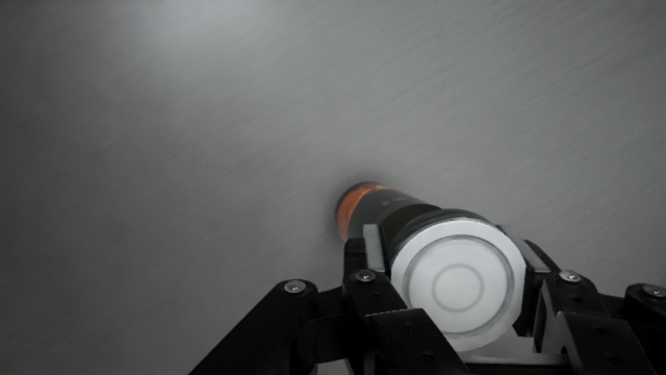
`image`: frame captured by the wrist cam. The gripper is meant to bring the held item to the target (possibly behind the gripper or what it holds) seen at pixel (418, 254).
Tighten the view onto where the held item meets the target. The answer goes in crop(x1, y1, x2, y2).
crop(300, 145, 530, 375)
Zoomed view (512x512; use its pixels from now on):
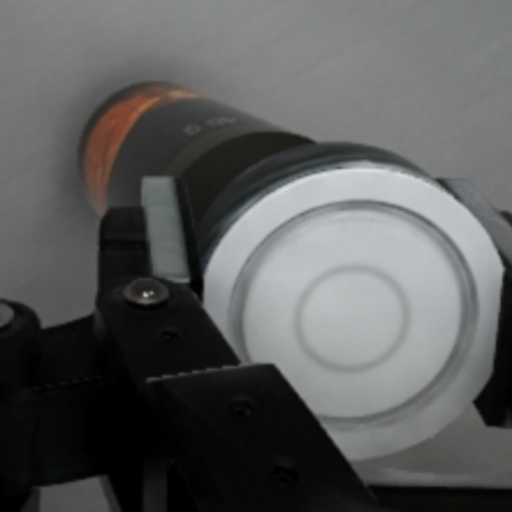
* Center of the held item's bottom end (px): (328, 280)
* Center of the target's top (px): (265, 243)
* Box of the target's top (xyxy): [154, 131, 372, 353]
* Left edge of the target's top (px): (152, 248)
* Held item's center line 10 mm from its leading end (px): (346, 310)
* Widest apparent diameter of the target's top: 229 px
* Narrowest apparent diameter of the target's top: 212 px
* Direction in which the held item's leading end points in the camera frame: [0.00, -0.22, 0.98]
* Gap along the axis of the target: 37.1 mm
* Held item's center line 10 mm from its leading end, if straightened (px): (358, 303)
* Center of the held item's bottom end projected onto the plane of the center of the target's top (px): (245, 218)
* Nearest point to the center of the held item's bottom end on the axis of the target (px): (352, 311)
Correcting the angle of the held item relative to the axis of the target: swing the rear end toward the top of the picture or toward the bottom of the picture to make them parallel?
Up
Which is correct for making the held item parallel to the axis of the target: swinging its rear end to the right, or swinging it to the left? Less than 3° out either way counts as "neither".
Right
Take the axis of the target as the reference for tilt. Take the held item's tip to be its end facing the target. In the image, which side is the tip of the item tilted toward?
Right
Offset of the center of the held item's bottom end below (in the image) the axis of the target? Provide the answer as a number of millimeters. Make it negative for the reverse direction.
-4.7
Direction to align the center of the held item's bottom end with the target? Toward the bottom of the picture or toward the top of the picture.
Down
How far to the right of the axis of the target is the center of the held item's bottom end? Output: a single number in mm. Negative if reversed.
-3.7
